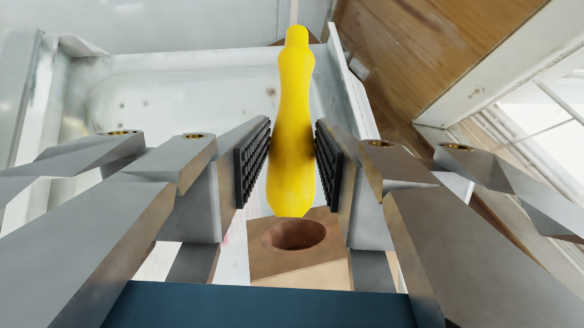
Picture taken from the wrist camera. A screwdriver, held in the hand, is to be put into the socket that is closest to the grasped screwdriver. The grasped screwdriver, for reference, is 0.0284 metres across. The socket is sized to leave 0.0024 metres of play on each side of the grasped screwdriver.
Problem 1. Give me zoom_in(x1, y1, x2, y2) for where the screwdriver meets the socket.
zoom_in(130, 18, 440, 328)
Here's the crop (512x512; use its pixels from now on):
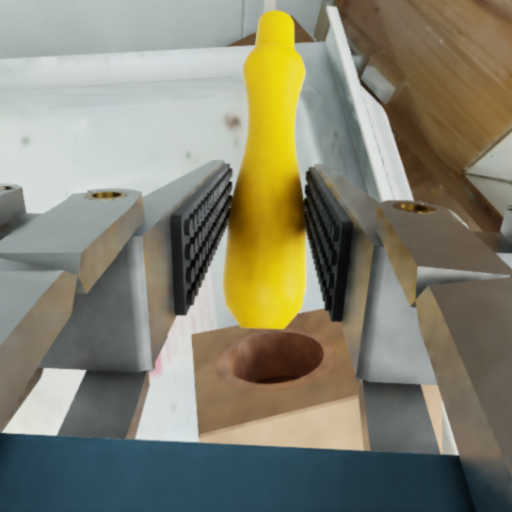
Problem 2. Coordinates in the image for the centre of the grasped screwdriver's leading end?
(262, 328)
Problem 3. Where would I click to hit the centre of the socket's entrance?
(274, 354)
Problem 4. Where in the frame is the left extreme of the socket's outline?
(226, 360)
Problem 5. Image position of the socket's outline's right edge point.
(323, 348)
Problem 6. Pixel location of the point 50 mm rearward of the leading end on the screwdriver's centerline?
(267, 187)
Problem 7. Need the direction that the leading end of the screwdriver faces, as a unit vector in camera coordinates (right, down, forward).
[-0.03, 0.97, -0.25]
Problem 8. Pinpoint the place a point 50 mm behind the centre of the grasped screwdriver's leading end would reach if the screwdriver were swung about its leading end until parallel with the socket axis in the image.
(244, 176)
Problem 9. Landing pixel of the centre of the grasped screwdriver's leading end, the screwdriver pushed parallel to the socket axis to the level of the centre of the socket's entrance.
(266, 358)
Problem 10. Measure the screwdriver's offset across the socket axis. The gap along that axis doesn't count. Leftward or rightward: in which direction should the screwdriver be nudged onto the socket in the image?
Rightward
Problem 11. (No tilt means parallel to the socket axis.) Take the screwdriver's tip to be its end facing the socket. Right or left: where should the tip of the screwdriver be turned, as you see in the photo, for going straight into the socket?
right
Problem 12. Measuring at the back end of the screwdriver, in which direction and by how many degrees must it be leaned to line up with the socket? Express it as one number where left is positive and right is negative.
+8°
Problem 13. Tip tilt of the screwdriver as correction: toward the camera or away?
As correction, the tip should be tilted 27° away from the camera.
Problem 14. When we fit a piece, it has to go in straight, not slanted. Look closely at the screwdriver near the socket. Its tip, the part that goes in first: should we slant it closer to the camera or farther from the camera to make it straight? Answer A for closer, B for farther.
B
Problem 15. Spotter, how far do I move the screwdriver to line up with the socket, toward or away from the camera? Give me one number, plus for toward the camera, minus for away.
-2 mm
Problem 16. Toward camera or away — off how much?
2 mm toward the camera.
